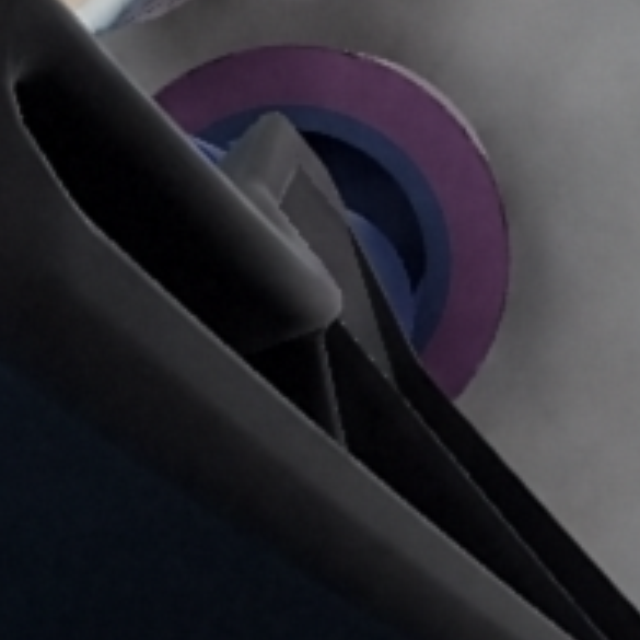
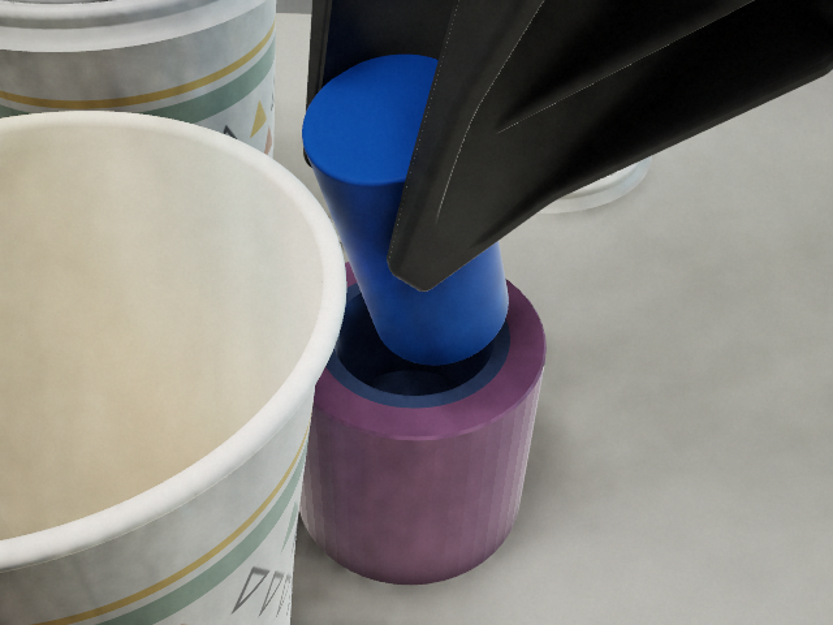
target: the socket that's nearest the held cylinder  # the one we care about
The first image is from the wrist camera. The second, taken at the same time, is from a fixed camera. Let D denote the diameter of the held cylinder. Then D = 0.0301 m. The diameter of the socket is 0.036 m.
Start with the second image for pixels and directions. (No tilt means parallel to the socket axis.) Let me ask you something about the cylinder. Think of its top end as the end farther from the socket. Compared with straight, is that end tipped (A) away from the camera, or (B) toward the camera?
B
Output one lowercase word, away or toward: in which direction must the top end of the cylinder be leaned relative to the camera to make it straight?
away
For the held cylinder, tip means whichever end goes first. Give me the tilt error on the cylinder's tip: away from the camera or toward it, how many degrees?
Away from the camera, 14°
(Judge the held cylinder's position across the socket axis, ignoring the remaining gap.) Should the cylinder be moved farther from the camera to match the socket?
No
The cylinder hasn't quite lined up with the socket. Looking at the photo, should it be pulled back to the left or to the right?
It should be pulled back to the left.
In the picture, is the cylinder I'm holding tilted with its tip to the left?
No
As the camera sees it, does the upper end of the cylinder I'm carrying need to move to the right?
Yes
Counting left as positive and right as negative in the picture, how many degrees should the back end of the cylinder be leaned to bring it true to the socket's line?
-11°
